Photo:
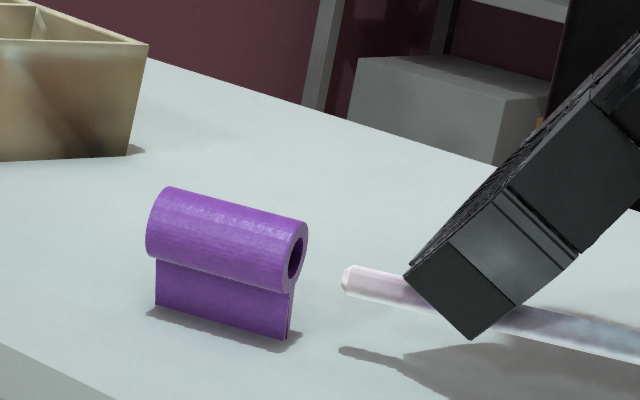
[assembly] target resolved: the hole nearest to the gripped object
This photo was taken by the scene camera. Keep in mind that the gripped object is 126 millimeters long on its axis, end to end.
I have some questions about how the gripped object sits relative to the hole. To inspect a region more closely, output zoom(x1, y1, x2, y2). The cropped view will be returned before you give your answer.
zoom(200, 150, 400, 350)
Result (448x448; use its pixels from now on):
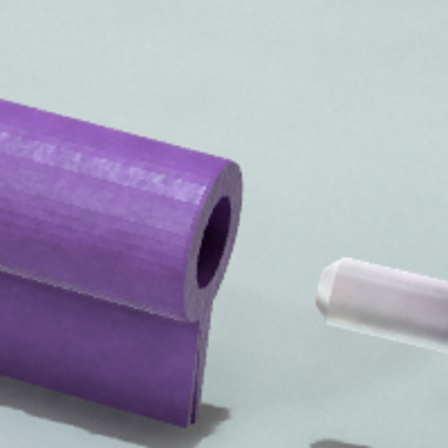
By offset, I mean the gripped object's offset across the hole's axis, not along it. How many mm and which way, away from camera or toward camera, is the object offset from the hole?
9 mm away from the camera.
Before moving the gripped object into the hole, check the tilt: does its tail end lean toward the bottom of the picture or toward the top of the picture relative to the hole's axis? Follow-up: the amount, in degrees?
2 degrees up
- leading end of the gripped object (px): x=320, y=287
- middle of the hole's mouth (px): x=213, y=242
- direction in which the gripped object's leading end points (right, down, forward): [-0.96, -0.22, 0.16]
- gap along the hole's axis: 13 mm
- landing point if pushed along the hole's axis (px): x=226, y=261
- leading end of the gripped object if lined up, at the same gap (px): x=310, y=268
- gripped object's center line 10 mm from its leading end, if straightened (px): x=395, y=307
